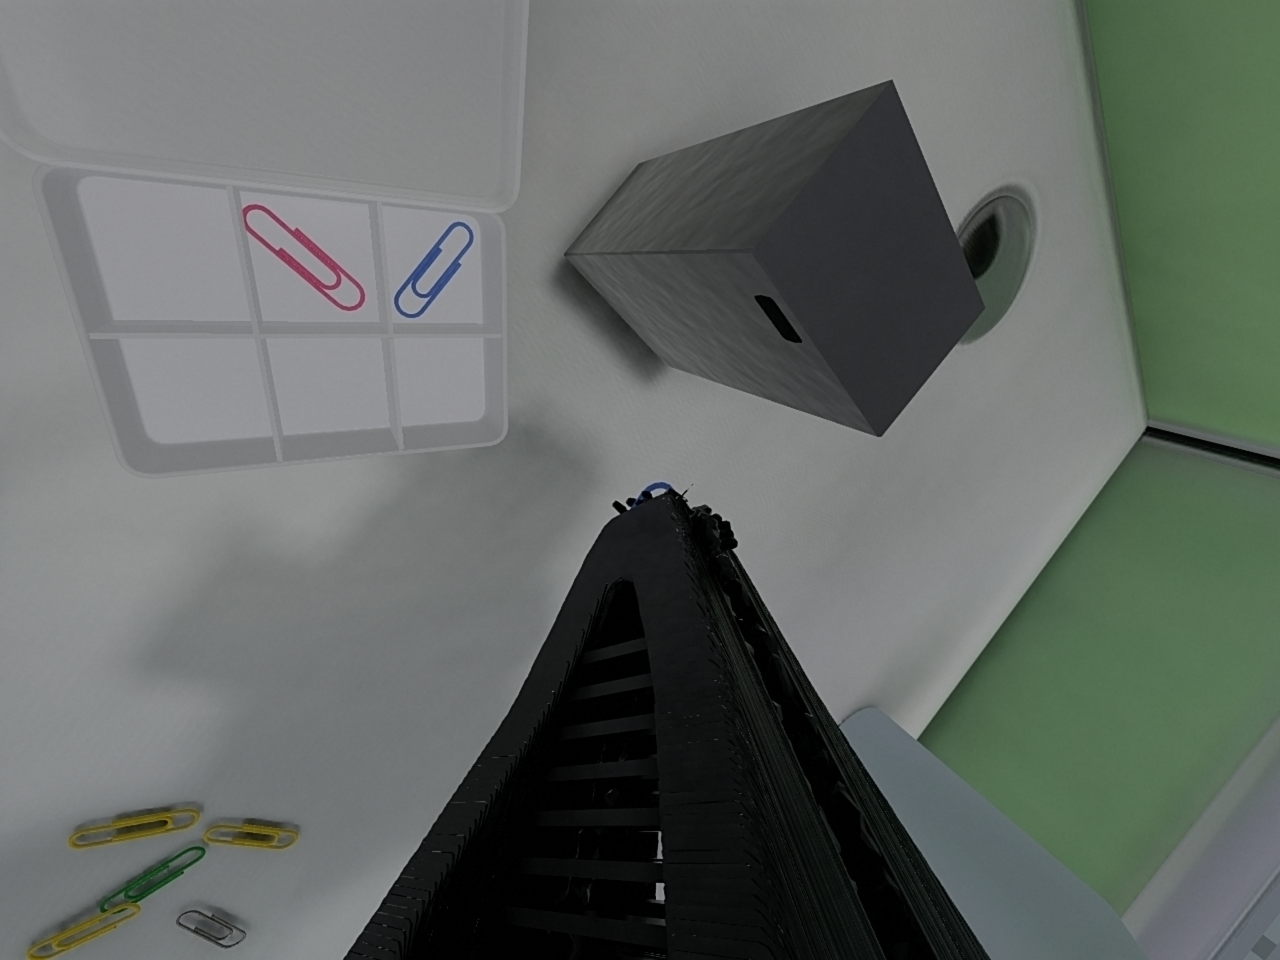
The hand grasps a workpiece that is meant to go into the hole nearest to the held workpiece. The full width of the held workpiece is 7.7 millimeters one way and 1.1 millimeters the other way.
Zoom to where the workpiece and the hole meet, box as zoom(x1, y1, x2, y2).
zoom(610, 190, 920, 500)
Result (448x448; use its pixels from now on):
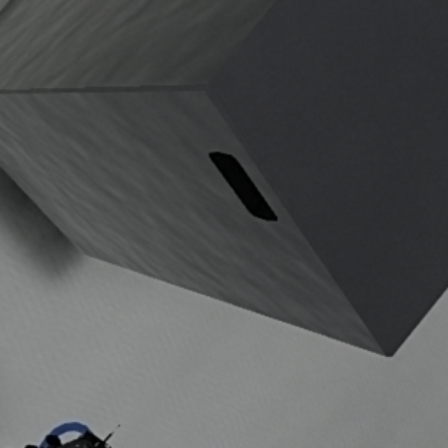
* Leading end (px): (86, 425)
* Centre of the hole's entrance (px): (243, 187)
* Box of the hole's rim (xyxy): [204, 150, 281, 223]
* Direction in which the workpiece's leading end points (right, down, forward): [0.57, -0.82, -0.05]
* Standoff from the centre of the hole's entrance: 34.1 mm
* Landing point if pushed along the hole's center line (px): (266, 205)
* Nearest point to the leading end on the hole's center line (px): (63, 406)
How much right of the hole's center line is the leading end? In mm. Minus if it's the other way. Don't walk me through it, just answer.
3.5
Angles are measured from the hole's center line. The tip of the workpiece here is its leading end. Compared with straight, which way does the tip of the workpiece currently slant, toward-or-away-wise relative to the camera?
Toward the camera
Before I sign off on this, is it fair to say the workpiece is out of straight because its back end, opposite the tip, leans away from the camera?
Yes
